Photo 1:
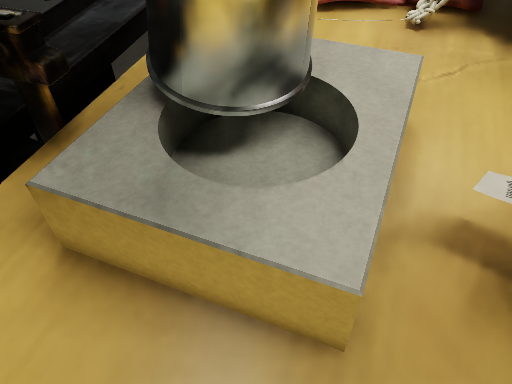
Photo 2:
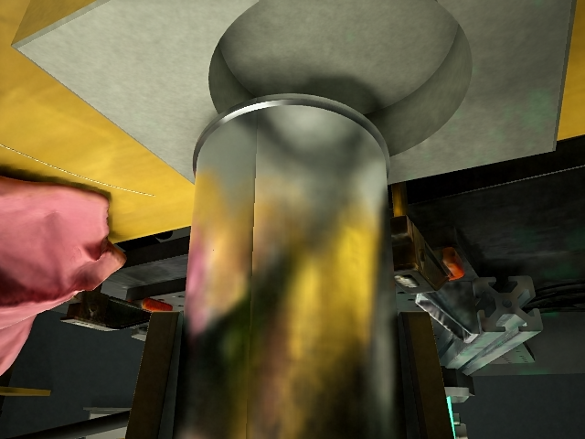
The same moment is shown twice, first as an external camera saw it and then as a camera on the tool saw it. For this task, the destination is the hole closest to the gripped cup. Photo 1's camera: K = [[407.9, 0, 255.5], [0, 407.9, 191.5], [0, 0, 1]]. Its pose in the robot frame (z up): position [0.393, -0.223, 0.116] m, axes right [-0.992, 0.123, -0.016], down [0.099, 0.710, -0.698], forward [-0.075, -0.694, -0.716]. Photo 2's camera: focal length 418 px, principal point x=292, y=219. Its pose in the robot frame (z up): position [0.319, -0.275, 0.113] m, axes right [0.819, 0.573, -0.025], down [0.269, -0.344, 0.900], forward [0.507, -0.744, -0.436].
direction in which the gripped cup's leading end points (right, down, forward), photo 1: [-0.08, 0.59, 0.80]
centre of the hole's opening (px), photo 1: x=257, y=116
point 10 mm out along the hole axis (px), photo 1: x=257, y=92
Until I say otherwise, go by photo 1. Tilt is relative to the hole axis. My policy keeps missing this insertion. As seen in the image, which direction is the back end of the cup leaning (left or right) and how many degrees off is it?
Right, 5 degrees
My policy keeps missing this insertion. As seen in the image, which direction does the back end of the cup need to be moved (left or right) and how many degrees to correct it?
Left, 5 degrees
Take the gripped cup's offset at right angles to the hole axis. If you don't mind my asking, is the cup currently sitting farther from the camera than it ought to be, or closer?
farther
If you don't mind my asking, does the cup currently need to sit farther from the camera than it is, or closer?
closer
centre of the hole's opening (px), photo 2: x=336, y=97
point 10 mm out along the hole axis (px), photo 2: x=337, y=126
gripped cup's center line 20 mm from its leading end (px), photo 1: x=232, y=11
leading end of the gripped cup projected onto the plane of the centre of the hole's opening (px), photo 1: x=231, y=73
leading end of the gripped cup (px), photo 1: x=230, y=59
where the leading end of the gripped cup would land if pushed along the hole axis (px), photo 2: x=291, y=157
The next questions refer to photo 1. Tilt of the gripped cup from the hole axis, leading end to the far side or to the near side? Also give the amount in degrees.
far side, 8 degrees
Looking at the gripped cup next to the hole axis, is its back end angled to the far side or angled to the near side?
near side
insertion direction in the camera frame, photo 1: [0.02, 0.70, 0.72]
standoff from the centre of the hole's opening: 6.1 mm
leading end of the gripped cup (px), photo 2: x=291, y=172
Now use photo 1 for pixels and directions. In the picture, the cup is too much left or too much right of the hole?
Too much left
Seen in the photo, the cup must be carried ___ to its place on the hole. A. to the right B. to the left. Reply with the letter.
A
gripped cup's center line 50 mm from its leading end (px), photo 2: x=289, y=313
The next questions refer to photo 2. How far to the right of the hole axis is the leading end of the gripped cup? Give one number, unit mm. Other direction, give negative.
-13.6
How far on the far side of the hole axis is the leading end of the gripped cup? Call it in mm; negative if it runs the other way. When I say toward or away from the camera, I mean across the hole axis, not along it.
29.3
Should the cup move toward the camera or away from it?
toward
